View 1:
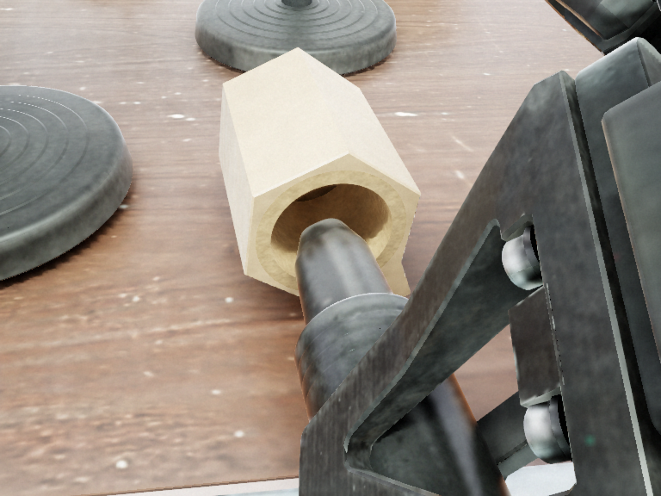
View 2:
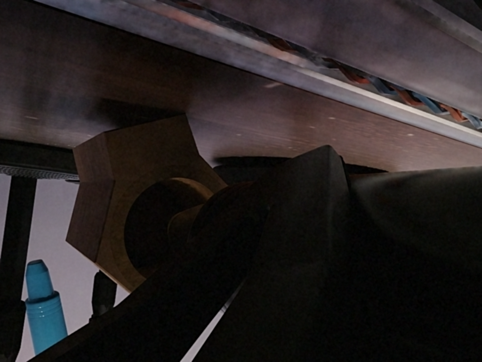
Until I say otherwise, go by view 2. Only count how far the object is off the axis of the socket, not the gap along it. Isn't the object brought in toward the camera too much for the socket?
No
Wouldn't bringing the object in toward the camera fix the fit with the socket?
Yes
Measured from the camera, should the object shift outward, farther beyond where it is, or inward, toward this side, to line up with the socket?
Inward
